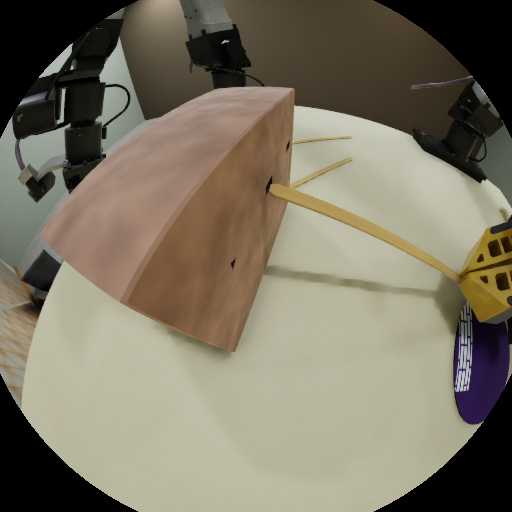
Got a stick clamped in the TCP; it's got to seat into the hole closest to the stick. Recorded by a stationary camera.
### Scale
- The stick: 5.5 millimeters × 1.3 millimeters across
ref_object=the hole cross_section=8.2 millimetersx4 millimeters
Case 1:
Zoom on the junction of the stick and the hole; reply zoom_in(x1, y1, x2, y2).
zoom_in(240, 130, 360, 250)
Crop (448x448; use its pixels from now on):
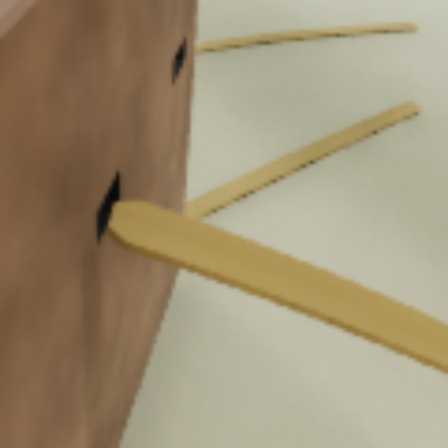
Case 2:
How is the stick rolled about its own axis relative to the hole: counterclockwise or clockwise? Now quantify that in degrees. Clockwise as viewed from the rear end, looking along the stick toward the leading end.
Unclear from this view: somewhere between 1 degree counterclockwise and 33 degrees counterclockwise. I'd look again from closer, or from another side.
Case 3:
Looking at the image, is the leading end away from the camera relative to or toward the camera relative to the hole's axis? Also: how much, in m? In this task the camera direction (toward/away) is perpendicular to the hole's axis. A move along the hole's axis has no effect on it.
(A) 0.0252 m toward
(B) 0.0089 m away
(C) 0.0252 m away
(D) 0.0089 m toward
D
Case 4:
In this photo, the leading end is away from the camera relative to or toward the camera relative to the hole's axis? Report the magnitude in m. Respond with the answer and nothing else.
0.0089 m toward
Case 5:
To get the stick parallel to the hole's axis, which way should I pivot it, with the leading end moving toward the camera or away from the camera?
away
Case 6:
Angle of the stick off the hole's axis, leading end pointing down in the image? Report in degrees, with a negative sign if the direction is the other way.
-8
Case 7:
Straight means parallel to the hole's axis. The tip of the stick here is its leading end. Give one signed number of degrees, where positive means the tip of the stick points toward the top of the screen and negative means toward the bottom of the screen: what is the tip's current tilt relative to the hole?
8
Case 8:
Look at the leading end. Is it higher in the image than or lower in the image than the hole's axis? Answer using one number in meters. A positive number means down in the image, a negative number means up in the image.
0.0013
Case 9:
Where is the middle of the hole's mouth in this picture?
(109,205)
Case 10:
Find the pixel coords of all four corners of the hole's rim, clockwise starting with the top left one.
(119,169), (119,198), (98,242), (98,213)
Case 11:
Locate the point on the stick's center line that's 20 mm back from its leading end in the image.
(297,284)
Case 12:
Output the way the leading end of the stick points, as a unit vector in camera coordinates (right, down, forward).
[-0.95, -0.29, -0.07]
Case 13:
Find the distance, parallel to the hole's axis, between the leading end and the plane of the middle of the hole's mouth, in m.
0.0023 m
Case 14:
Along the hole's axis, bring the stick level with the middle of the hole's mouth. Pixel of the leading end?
(87,213)
